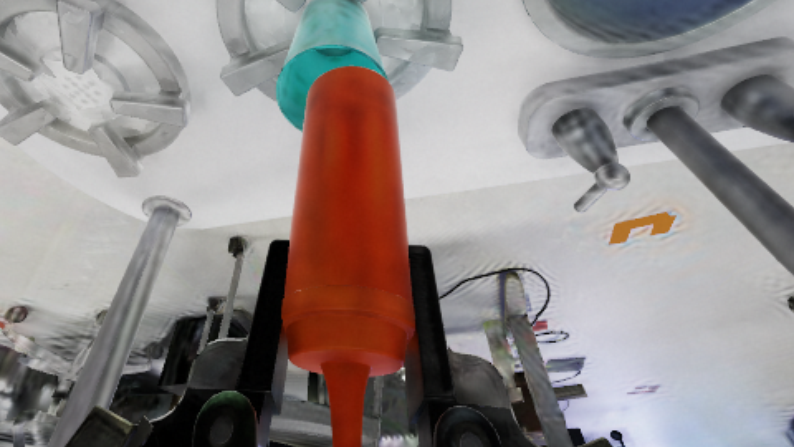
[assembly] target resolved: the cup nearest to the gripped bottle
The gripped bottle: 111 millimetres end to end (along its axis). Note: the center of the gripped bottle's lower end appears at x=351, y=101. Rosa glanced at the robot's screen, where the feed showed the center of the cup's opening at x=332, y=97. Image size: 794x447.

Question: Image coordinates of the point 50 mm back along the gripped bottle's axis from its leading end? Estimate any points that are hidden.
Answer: x=349, y=204
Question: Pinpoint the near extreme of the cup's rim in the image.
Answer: x=332, y=47
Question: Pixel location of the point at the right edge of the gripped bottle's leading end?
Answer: x=395, y=102
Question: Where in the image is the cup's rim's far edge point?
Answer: x=333, y=137
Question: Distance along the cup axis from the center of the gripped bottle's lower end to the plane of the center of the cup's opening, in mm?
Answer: 6.9 mm
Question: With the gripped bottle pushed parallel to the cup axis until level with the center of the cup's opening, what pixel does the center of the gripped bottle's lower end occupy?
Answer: x=350, y=91
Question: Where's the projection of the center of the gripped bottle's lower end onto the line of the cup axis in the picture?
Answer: x=332, y=107
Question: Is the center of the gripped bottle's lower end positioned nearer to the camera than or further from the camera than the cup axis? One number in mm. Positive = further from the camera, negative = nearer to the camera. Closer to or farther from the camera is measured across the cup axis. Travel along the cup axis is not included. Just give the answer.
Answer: -3.1
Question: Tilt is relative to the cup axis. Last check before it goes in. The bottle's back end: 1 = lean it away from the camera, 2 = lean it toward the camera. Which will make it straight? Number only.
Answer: 2
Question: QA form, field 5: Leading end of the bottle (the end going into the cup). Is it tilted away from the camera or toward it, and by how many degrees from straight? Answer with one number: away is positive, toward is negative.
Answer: -4°
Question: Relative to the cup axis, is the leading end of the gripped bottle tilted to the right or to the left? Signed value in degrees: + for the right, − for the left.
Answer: +2
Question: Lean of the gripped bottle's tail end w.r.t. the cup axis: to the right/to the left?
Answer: Left
